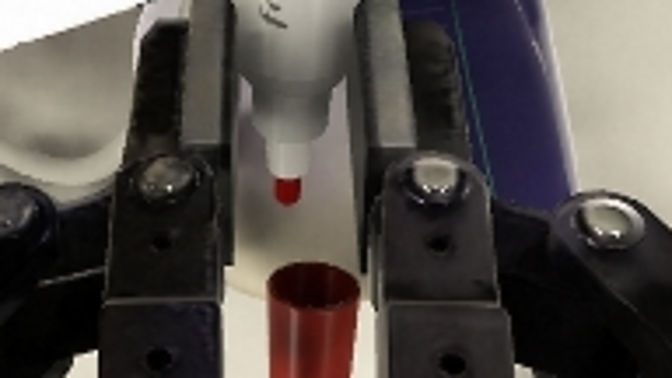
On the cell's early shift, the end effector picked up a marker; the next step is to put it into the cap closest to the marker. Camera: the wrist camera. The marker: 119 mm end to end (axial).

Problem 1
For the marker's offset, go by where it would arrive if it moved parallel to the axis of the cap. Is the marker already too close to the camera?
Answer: Yes
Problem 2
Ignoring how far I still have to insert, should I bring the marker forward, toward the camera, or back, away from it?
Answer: I should bring it back.
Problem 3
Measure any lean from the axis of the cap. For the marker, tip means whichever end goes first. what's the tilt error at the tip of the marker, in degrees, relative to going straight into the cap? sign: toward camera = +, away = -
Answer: -7°
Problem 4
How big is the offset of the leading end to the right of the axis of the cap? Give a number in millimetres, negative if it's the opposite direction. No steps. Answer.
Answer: -4.7
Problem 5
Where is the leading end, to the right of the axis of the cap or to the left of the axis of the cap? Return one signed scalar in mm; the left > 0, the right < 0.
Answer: 4.7
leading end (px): (286, 201)
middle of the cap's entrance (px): (313, 284)
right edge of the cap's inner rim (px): (353, 287)
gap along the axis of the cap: 16.5 mm
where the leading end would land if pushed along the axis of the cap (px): (283, 296)
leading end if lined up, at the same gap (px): (317, 191)
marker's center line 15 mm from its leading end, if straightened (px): (290, 112)
